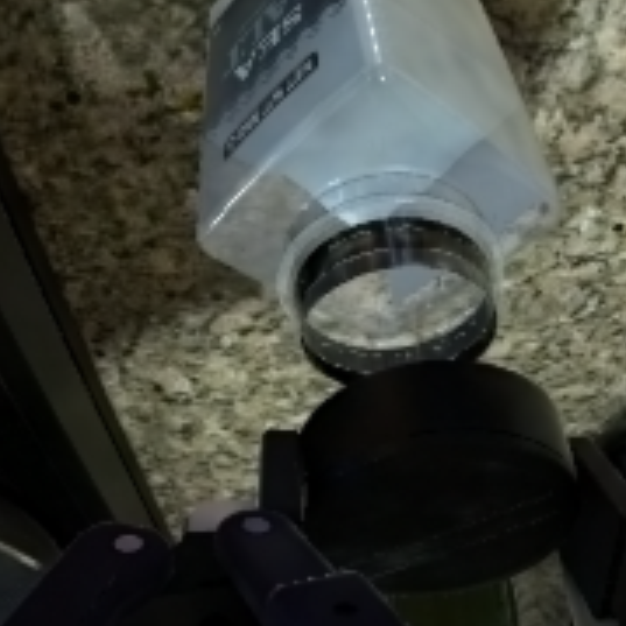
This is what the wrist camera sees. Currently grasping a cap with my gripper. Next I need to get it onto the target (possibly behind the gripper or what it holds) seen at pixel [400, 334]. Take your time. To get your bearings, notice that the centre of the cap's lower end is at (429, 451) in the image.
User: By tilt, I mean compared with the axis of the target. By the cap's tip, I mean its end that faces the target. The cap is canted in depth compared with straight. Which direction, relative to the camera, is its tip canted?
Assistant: Away from the camera

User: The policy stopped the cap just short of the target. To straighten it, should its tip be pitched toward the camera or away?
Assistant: Its tip should be pitched toward the camera.

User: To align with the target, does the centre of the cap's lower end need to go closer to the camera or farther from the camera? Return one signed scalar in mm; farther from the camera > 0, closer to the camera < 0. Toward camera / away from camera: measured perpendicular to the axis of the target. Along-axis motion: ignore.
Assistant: 6.1

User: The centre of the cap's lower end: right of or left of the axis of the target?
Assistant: right

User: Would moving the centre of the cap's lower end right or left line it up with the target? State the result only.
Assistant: left

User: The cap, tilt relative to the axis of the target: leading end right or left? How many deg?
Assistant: 0.2° right
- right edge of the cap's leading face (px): (562, 432)
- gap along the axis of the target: 35.2 mm
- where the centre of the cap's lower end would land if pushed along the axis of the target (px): (409, 316)
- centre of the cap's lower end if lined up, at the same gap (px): (418, 467)
